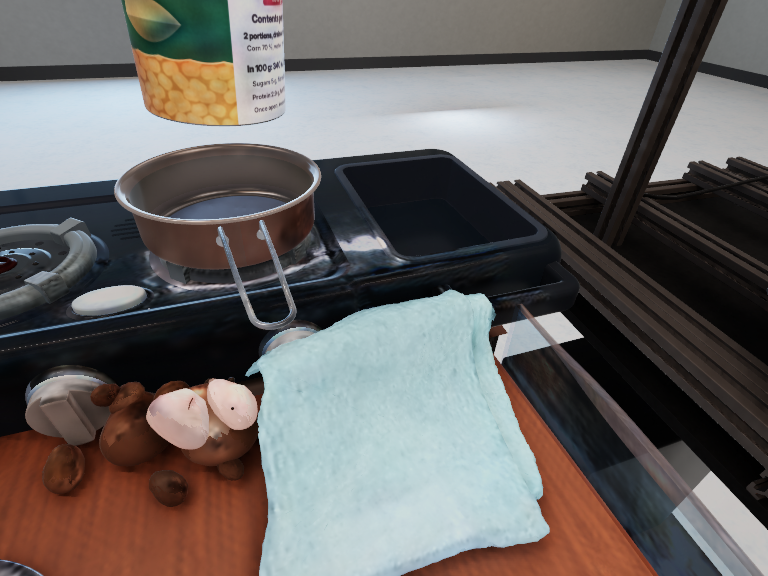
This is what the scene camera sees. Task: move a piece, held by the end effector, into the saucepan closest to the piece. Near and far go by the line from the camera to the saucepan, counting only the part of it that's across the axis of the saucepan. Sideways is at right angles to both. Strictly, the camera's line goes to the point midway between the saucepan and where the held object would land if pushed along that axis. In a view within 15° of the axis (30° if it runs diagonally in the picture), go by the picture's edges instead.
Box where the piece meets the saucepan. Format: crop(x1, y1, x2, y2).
crop(50, 0, 460, 410)
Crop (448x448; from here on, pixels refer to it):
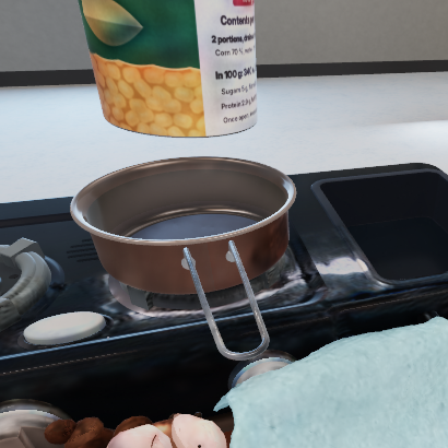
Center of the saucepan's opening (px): (190, 192)
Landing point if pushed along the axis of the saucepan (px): (195, 176)
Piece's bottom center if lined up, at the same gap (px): (177, 129)
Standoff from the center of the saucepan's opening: 28.2 mm
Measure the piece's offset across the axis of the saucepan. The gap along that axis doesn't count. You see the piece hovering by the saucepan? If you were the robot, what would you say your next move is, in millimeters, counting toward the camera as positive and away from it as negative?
+19.3 mm
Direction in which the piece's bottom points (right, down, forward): [-0.11, 0.80, 0.59]
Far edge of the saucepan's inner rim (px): (184, 159)
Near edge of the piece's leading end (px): (189, 138)
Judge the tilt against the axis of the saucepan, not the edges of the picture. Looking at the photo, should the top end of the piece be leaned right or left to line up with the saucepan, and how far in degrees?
Left, 4°
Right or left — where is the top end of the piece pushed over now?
It is pushed over to the right.
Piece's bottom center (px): (184, 116)
